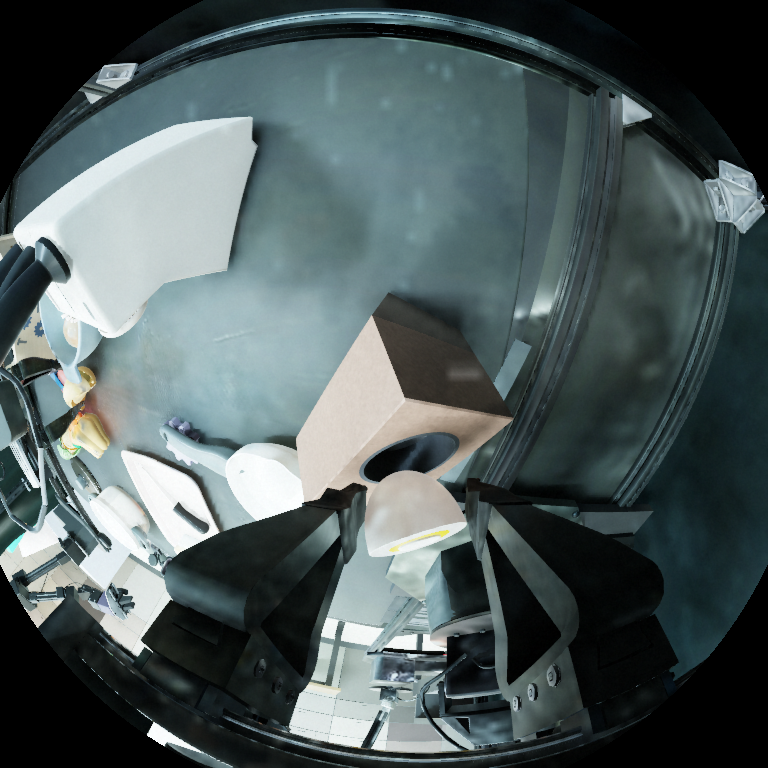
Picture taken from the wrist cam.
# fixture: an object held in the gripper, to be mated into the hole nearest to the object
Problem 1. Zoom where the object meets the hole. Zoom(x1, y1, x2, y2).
zoom(240, 390, 470, 620)
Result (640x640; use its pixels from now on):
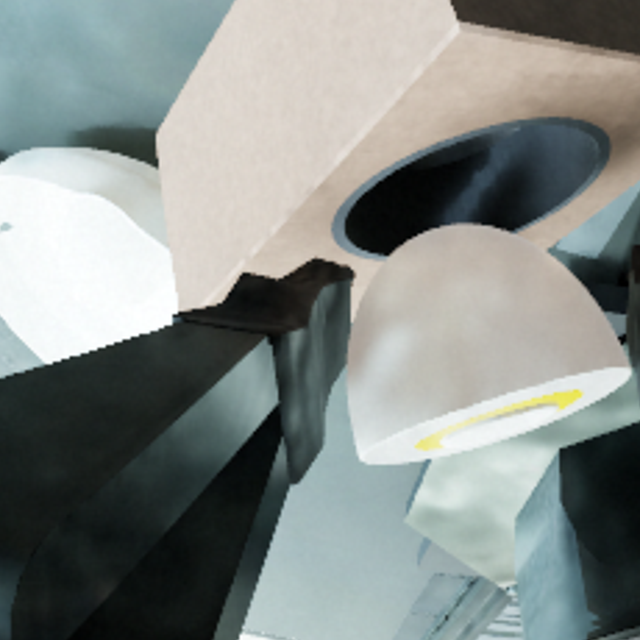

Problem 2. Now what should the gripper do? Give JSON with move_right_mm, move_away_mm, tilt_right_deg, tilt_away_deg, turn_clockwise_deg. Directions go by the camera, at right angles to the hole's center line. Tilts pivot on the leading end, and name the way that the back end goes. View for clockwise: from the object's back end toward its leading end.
{"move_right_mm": 7.1, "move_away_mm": -0.3, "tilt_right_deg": 0, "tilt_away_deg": 2, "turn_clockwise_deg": 0}

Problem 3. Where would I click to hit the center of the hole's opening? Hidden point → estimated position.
[474, 198]

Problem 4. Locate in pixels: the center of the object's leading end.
[435, 236]

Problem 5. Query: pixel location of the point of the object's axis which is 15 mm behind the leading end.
[466, 330]

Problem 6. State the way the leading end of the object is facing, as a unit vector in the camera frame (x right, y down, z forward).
[-0.26, -0.72, 0.64]

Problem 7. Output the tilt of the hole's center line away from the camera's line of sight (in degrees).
67.6°

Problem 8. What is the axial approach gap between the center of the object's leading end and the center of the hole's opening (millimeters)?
3.6 mm

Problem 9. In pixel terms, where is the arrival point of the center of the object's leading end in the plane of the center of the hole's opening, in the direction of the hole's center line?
[429, 214]

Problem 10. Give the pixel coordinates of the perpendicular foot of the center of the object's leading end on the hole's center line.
[482, 220]
